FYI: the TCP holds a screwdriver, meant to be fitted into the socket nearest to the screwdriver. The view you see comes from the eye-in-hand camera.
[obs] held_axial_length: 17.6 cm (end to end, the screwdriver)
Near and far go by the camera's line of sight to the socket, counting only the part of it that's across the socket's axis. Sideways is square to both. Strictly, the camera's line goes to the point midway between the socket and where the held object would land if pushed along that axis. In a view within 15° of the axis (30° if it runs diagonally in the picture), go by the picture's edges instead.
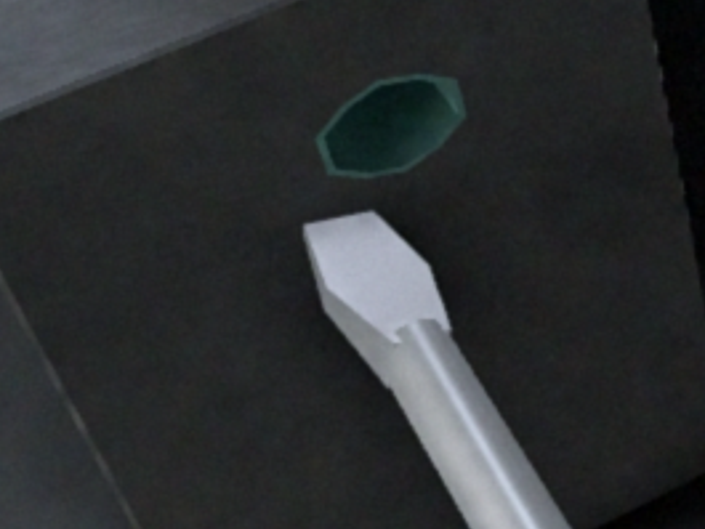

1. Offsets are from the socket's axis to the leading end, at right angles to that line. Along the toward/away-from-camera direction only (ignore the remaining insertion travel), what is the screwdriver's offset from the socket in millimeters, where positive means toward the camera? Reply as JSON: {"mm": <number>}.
{"mm": -4.2}

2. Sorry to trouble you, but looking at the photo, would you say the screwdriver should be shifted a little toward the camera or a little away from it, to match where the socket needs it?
toward

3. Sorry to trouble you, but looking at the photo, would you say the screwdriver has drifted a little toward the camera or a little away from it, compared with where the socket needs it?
away

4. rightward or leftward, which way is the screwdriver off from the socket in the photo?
leftward

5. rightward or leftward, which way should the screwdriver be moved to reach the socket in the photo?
rightward

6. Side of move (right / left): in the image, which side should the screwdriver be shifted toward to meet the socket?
Right

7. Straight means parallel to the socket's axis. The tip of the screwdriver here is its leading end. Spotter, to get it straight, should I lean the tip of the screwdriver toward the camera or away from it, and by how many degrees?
Away from the camera, 10°

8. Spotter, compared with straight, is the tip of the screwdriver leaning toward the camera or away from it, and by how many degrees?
Toward the camera, 10°

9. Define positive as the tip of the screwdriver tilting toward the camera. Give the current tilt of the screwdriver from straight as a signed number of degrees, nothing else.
10
